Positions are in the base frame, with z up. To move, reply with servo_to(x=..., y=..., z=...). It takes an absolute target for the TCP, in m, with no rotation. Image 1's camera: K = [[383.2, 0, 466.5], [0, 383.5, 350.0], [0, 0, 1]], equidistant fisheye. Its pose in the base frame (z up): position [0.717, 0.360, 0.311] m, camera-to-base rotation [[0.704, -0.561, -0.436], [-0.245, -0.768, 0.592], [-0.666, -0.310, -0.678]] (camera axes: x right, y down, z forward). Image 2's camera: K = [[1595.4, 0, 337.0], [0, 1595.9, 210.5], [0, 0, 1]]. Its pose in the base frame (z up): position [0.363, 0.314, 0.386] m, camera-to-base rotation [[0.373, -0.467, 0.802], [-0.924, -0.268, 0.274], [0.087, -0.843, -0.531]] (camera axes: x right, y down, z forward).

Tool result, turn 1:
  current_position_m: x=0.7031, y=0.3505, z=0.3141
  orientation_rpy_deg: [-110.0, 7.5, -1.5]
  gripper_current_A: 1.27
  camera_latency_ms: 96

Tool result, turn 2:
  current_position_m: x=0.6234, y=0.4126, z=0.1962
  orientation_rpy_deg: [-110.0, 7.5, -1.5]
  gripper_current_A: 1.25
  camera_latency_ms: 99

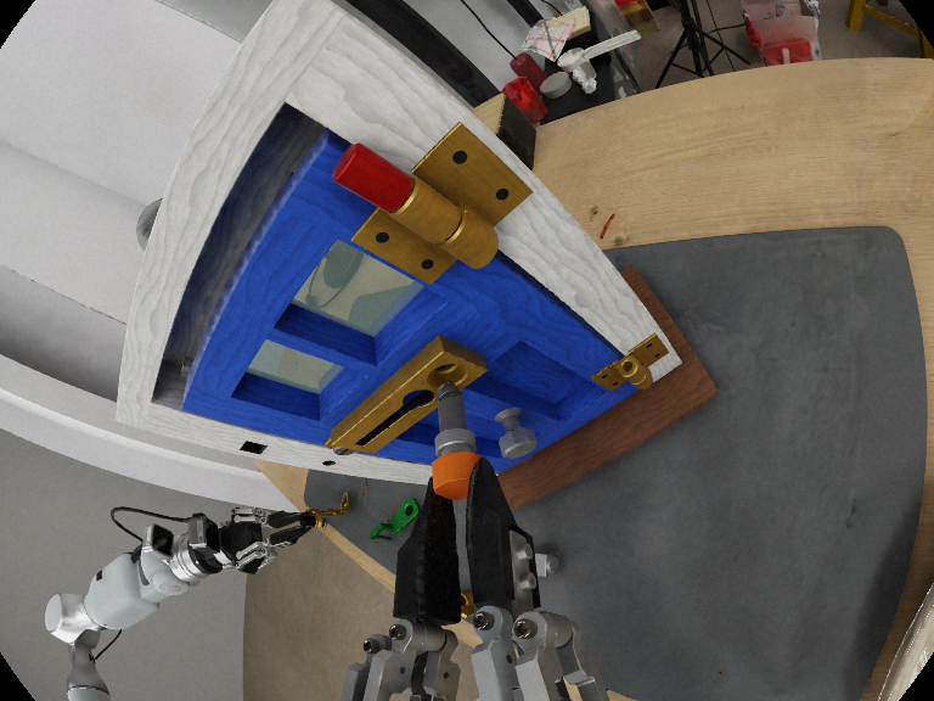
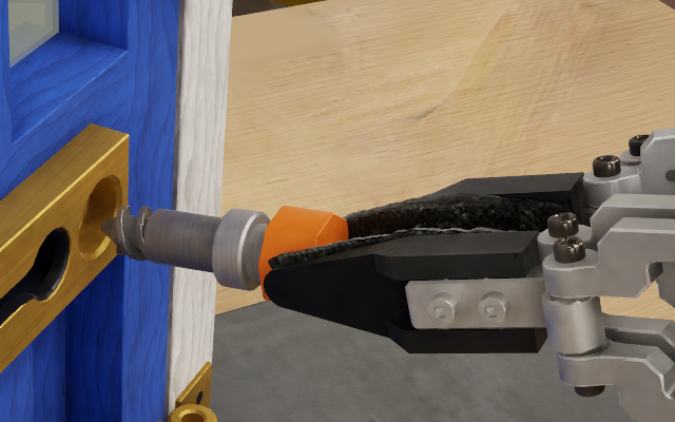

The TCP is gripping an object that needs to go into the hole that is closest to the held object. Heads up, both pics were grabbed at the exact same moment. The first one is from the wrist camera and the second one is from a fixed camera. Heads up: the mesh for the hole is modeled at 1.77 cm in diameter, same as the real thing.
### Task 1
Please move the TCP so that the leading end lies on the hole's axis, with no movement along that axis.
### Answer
servo_to(x=0.6247, y=0.4126, z=0.1976)

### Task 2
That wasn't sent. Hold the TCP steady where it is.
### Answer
servo_to(x=0.6234, y=0.4126, z=0.1962)

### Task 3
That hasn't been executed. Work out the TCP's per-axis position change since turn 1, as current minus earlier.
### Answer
x=-0.0797, y=0.0621, z=-0.1179
